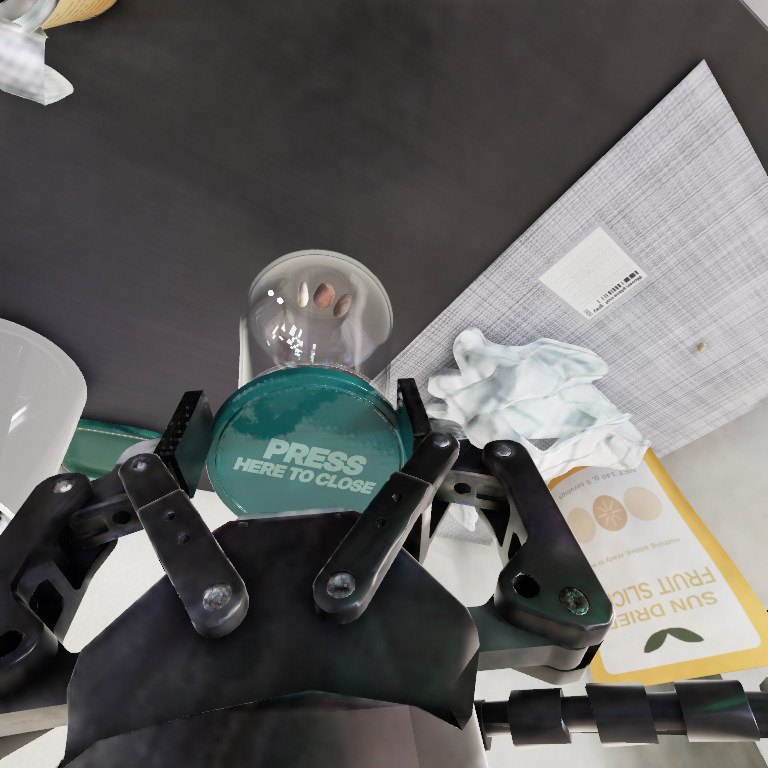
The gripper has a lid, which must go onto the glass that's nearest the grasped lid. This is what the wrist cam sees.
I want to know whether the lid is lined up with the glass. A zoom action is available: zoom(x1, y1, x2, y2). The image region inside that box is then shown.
zoom(150, 290, 480, 620)
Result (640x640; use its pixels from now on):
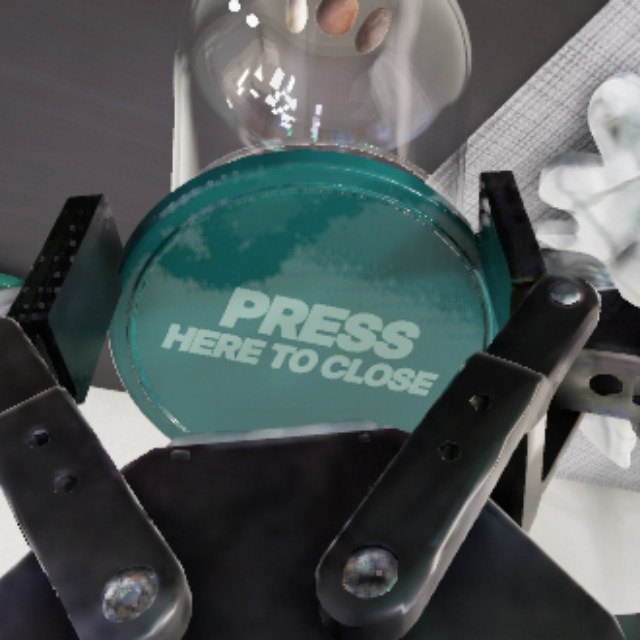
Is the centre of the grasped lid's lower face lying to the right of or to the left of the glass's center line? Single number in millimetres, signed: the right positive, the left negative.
-1
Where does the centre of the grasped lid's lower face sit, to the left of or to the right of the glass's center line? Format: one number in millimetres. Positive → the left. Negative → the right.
1
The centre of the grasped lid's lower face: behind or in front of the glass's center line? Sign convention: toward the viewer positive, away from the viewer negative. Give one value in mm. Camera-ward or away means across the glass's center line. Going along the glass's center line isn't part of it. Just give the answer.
0
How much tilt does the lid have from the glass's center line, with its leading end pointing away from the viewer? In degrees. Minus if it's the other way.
19
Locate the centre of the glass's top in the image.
(318, 244)
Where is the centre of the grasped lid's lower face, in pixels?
(311, 323)
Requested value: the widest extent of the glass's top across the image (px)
293 px
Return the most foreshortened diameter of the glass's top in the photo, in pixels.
187 px
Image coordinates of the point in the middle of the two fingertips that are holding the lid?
(303, 195)
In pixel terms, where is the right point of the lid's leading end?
(499, 330)
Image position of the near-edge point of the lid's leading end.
(323, 148)
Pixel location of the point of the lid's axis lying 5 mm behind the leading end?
(310, 337)
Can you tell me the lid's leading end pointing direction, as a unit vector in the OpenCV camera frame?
[-0.11, -0.45, 0.89]
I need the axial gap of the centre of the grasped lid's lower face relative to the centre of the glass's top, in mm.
24 mm
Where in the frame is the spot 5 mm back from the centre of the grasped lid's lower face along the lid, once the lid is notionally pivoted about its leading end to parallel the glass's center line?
(310, 342)
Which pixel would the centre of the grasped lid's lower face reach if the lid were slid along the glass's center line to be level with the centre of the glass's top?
(316, 243)
